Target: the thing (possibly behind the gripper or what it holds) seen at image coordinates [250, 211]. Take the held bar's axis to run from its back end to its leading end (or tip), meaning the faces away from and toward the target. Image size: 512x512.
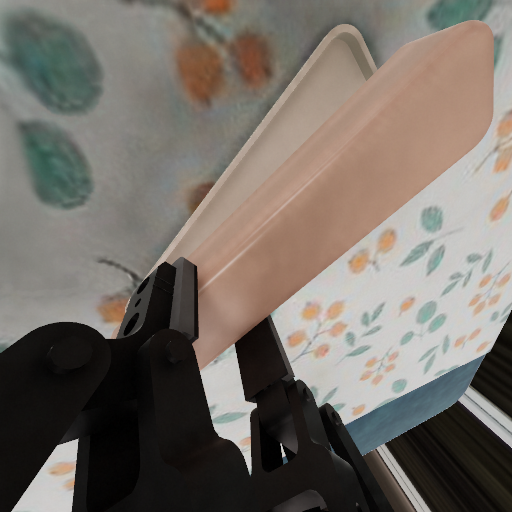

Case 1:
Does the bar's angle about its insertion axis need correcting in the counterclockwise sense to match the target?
Yes.

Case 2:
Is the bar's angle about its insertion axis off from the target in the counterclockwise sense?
No.

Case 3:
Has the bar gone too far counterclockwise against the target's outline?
No

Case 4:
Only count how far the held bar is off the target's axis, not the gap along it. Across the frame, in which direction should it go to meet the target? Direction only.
right

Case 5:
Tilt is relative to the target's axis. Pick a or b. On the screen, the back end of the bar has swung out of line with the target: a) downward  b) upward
a

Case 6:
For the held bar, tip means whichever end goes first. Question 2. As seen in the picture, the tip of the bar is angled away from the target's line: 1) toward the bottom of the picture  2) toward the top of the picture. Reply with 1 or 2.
2

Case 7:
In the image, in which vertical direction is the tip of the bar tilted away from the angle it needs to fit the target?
Up

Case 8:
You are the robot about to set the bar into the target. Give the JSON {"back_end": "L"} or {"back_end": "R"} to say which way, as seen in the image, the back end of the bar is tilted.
{"back_end": "L"}

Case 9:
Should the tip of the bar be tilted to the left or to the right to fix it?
The tip should be tilted to the left.

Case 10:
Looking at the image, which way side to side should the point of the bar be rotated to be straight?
Left

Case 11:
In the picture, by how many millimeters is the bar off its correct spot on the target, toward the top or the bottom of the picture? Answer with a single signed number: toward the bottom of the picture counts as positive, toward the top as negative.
+10 mm

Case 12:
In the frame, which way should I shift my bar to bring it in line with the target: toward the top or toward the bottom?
top

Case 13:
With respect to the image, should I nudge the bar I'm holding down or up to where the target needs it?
up
